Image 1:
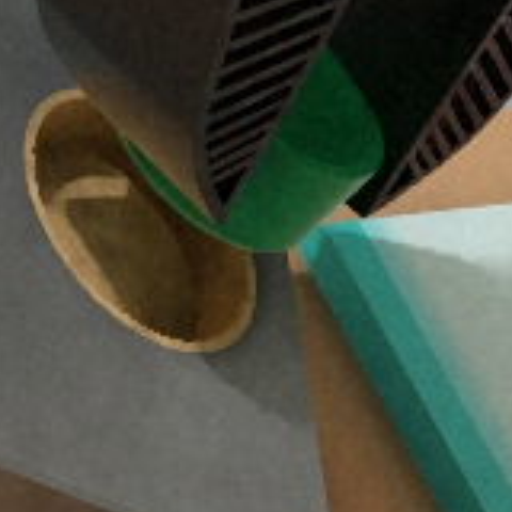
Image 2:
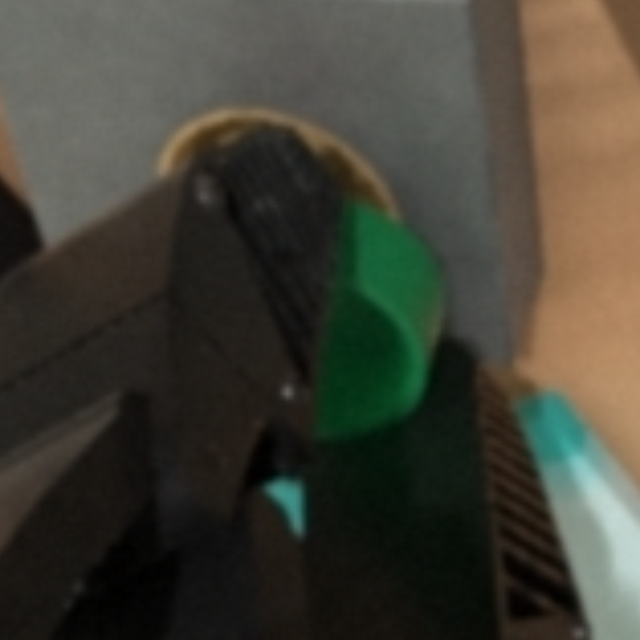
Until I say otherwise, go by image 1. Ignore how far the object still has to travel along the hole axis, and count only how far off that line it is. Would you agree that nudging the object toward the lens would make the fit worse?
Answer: No

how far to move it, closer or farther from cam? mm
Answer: closer, 11 mm

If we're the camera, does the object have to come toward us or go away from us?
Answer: toward us

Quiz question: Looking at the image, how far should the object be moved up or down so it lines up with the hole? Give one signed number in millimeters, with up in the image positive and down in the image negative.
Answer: -1 mm

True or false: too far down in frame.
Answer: False

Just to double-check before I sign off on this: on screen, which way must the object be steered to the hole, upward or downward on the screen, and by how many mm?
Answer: Downward, 1 mm

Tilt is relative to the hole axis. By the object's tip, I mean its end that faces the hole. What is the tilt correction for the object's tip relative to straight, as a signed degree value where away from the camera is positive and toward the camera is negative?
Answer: +3°

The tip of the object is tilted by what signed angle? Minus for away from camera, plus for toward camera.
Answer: +3°

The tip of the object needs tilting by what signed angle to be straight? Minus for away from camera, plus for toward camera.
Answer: -3°

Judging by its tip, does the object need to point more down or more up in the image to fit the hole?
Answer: up

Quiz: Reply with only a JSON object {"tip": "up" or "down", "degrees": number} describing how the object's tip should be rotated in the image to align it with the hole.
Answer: {"tip": "up", "degrees": 6}

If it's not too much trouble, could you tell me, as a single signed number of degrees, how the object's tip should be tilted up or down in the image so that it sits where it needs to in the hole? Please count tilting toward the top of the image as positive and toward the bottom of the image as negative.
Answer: +6°
